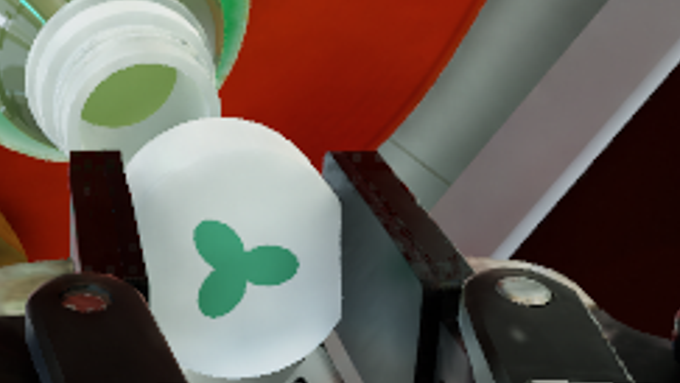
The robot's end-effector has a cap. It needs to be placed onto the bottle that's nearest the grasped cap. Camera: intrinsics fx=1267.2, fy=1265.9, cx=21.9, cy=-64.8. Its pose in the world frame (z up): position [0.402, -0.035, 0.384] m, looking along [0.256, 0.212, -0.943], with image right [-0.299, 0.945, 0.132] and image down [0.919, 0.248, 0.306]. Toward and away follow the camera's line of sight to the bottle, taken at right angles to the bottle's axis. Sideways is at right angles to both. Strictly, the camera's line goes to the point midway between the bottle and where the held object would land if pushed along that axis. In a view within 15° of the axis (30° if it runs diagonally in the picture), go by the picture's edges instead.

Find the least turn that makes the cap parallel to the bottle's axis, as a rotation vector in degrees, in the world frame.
[-10, 9, 0]
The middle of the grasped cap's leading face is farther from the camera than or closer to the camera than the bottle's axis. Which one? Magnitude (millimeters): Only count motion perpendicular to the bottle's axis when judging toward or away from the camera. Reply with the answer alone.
3.0 mm farther
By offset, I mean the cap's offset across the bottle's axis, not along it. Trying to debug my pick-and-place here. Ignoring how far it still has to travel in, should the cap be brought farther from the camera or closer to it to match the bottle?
Closer
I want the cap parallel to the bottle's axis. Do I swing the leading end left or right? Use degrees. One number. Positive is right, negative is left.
-0.7
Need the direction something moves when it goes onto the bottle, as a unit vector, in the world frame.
[0.00, 0.00, -1.00]
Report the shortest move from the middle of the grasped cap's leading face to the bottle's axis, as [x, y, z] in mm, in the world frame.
[-0.2, -4.2, 0.0]
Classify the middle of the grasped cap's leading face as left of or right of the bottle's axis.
Right
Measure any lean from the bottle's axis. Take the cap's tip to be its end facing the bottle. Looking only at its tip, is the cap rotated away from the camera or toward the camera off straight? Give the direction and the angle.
Away from the camera, 13.3°
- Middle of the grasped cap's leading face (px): (216, 223)
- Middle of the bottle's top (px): (144, 125)
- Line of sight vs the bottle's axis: 29.4°
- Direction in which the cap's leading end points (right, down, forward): [-0.02, -0.11, 0.99]
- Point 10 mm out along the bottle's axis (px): (159, 155)
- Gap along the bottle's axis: 27.8 mm
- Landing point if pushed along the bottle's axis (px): (168, 132)
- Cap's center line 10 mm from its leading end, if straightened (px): (237, 263)
